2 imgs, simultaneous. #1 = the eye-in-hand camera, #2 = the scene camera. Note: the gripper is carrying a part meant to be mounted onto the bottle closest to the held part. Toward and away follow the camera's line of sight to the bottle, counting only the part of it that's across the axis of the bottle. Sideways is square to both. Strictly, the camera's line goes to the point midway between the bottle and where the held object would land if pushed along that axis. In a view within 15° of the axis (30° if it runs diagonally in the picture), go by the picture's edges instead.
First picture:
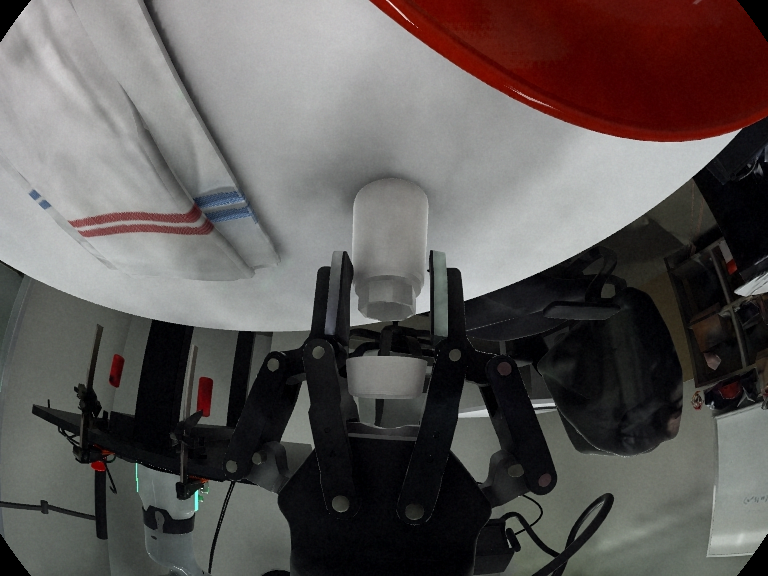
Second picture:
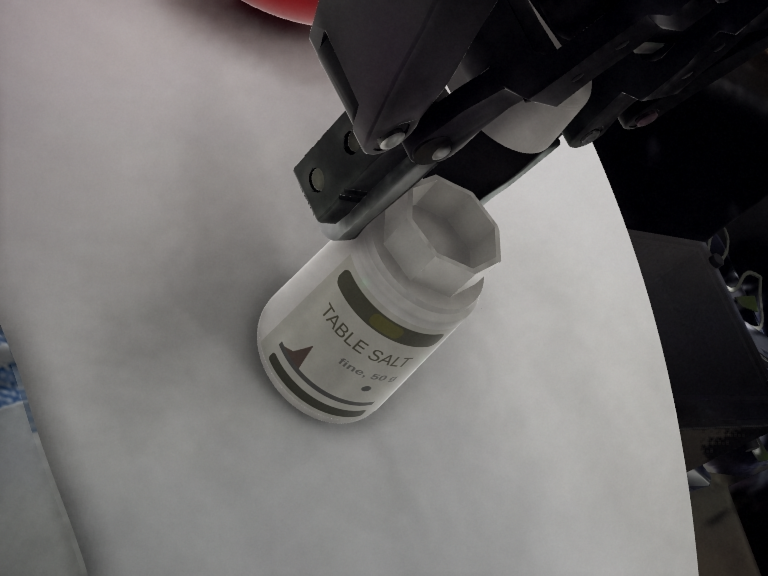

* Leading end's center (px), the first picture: [386, 362]
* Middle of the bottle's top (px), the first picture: [387, 311]
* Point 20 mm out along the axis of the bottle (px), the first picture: [386, 352]
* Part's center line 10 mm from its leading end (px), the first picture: [385, 387]
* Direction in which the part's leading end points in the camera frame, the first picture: [0.03, -0.93, 0.37]
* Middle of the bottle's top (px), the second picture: [454, 222]
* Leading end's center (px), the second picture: [499, 87]
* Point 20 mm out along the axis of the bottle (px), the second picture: [507, 169]
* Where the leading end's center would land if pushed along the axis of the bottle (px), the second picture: [427, 168]
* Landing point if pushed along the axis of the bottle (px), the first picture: [388, 298]
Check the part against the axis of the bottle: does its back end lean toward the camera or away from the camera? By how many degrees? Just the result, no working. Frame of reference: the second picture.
2° toward
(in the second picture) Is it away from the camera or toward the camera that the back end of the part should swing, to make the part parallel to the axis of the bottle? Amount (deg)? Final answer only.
2° away
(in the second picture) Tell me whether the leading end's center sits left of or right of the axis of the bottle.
Left
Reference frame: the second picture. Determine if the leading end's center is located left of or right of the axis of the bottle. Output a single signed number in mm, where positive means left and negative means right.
14
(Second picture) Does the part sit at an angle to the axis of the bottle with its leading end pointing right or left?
Left
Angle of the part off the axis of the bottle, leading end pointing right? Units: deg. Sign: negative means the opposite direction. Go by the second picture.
-4
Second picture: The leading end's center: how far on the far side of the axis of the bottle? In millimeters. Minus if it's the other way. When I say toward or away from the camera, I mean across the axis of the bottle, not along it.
8
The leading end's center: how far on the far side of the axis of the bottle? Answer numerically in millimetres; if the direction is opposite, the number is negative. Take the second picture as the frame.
8
